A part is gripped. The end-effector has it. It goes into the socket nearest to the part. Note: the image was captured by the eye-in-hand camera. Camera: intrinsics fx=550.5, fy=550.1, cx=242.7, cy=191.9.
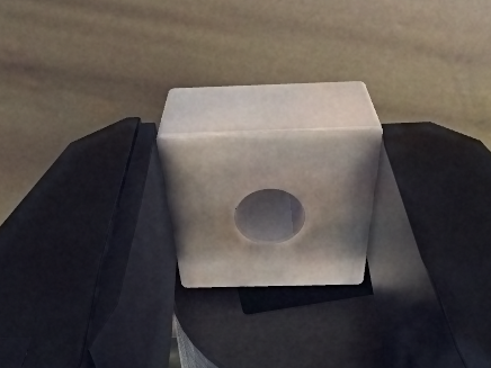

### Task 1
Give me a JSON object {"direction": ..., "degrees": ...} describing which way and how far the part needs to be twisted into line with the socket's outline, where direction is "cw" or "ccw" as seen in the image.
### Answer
{"direction": "ccw", "degrees": 11}
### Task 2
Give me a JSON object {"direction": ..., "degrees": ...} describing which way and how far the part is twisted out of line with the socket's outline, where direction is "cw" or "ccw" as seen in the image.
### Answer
{"direction": "cw", "degrees": 11}
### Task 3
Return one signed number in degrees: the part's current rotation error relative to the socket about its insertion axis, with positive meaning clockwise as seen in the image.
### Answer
11
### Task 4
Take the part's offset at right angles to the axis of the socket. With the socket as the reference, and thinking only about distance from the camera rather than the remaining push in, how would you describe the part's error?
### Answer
Closer to the camera than the target
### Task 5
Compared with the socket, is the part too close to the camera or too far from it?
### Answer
Too close
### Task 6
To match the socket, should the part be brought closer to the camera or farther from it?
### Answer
Farther
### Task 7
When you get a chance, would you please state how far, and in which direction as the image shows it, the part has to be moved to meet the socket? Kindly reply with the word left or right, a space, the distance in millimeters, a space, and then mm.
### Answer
right 9 mm
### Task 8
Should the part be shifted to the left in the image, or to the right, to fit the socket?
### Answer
It should be shifted to the right.
